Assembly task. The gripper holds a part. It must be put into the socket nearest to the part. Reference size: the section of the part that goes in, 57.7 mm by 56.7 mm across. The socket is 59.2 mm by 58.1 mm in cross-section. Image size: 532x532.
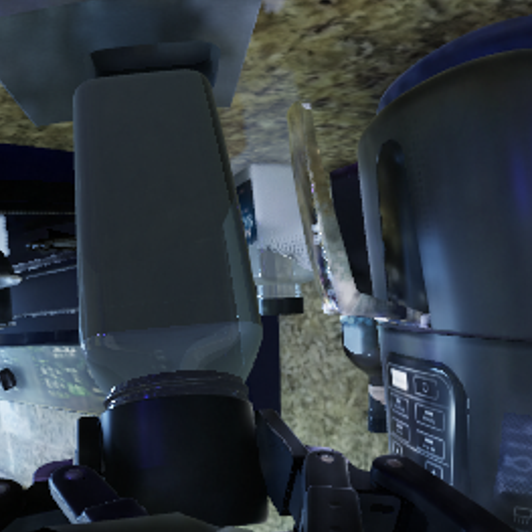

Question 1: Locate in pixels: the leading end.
(145, 115)
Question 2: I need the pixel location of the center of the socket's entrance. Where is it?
(154, 73)
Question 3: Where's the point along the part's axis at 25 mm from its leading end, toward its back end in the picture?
(150, 155)
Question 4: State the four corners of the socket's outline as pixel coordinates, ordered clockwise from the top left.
(79, 52), (223, 40), (213, 93), (99, 102)
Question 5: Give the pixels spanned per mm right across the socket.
2.2
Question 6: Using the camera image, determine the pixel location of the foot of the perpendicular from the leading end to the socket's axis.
(159, 117)
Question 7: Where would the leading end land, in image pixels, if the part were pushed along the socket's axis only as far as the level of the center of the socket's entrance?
(140, 70)
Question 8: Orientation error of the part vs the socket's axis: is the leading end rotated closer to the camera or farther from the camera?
farther
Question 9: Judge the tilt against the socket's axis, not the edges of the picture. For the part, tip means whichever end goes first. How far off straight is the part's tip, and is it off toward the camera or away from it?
24°, away from the camera
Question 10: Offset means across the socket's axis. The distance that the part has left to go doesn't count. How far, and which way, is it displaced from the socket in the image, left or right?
6.3 mm left
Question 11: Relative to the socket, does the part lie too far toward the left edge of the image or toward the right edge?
It lies too far toward the left edge.
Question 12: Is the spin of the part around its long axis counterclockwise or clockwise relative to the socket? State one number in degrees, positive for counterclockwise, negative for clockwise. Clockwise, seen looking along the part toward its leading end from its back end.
-2
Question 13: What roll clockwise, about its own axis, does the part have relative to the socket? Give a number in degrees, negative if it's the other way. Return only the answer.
2
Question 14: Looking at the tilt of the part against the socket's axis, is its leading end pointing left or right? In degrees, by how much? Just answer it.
2 degrees left
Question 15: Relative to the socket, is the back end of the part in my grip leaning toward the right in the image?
Yes
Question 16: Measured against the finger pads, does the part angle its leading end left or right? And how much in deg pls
1 degree left
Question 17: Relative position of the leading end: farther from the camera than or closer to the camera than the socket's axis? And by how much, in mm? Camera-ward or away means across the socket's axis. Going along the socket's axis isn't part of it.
Can't tell exactly from this view: somewhere between 11.0 mm closer and 1.0 mm closer. A closer look or another angle would help.
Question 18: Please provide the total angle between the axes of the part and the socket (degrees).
24
